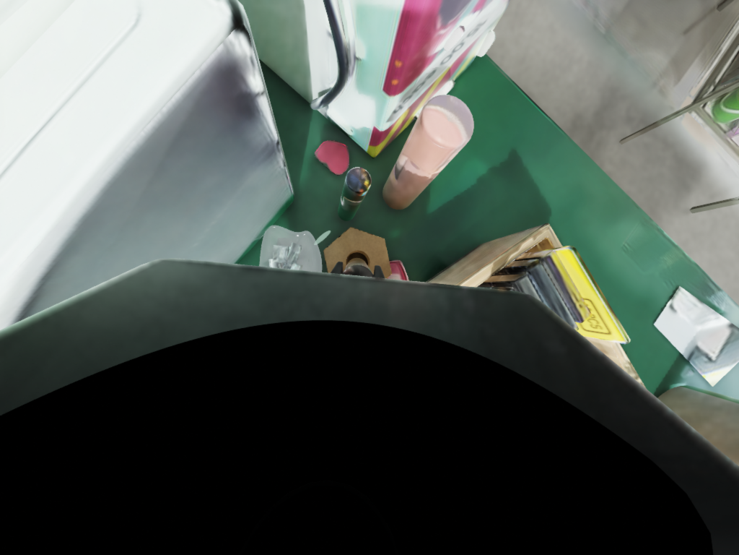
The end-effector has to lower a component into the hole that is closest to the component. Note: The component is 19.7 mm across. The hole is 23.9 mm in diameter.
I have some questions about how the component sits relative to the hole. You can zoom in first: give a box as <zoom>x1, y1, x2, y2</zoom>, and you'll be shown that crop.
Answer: <zoom>300, 210, 400, 310</zoom>
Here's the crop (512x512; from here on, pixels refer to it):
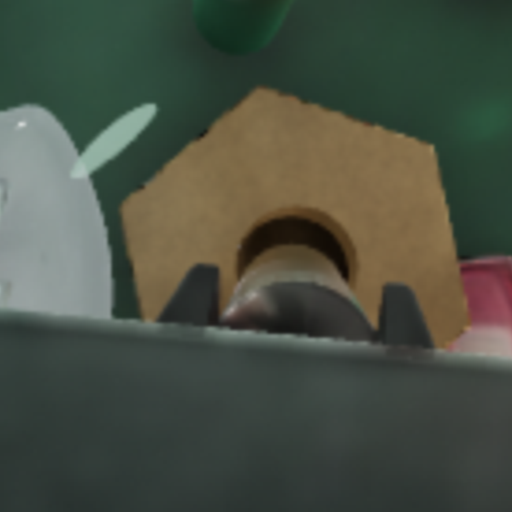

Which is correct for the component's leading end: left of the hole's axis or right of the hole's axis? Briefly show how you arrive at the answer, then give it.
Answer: Bottom at (291, 297), hole at (297, 267)
Gap along the axis ≈ 14.0 mm
Pushed straight in, it lands at (286, 302)
Its miss has a component of 10.3 px left
Scale that way ≈ 5.11 px/mm
Offset = 10.3 / 5.11 = 2.0 mm
Answer: Left

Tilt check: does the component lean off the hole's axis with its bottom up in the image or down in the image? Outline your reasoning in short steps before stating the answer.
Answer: Bottom at (291, 297)
50 mm back along its center line: (293, 325)
If it were straight, that would be at (315, 277)
The difference has a component of 47.8 px down in the image
At about 6.82 px/mm, that's 47.8 / 6.82 = 7.0 mm
Its upper end leans asin(7.0 / 50) = 8° that way, so its bottom points up in the image
Answer: Up

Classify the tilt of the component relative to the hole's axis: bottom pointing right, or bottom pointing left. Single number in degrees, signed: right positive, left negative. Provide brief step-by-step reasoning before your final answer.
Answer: Bottom at (291, 297)
50 mm back along its center line: (293, 325)
If it were straight, that would be at (315, 277)
The difference has a component of 21.7 px left
At about 6.81 px/mm, that's 21.7 / 6.81 = 3.2 mm
Its upper end leans asin(3.2 / 50) = 4° that way, so its bottom points right
Answer: 4

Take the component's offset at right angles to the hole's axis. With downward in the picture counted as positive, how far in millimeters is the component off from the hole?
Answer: +6.9 mm

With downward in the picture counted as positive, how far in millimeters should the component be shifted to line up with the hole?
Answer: -6.9 mm

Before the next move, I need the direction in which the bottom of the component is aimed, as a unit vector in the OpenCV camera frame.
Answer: [-0.05, -0.12, 0.99]

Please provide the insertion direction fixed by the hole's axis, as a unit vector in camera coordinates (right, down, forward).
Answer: [-0.12, 0.02, 0.99]

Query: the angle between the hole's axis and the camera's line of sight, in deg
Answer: 6
